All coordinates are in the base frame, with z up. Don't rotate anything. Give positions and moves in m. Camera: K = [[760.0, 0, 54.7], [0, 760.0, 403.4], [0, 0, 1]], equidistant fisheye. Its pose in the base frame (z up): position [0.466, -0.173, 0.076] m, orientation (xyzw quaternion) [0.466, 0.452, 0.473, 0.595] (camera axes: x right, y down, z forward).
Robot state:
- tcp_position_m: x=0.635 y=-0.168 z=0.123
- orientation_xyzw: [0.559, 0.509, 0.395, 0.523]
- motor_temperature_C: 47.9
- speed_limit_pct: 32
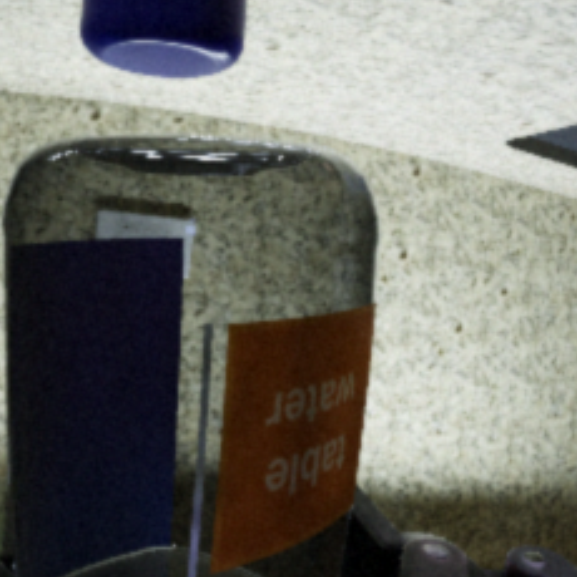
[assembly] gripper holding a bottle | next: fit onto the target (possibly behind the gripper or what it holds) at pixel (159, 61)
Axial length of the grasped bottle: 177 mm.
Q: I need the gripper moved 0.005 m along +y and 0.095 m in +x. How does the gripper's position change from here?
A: x=0.095 y=0.005 z=0.000
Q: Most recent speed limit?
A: 32%
